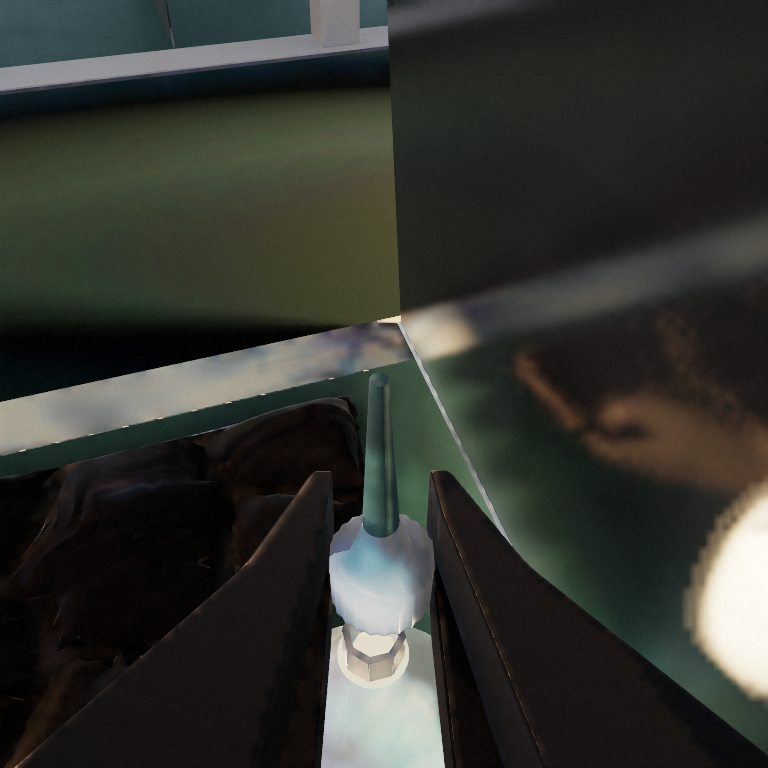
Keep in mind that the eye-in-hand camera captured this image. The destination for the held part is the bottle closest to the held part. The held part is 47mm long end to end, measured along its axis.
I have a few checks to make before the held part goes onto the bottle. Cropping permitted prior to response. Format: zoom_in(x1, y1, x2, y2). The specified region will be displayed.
zoom_in(200, 350, 610, 760)
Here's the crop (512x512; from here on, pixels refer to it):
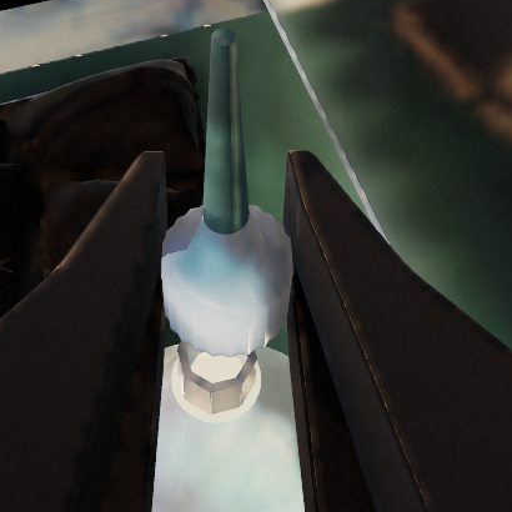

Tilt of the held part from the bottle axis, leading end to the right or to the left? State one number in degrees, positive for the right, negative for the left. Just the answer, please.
1

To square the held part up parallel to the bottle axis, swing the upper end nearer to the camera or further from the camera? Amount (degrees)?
further, 1°

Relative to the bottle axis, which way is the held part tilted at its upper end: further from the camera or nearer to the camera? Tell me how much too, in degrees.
nearer, 1°

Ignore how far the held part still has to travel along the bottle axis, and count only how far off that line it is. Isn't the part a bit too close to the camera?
Yes

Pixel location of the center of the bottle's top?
(216, 353)

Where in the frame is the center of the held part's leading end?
(227, 296)

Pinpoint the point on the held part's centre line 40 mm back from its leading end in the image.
(223, 85)

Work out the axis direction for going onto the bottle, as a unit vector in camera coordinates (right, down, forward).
[-0.02, 0.71, 0.70]

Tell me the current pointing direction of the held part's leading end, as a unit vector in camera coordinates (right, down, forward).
[0.01, 0.69, 0.72]

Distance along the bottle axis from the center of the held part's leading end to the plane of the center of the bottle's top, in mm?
29.9 mm

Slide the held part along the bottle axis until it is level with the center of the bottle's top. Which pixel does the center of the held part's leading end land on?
(223, 401)

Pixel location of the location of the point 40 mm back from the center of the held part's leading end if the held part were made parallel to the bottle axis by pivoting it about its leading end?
(234, 78)
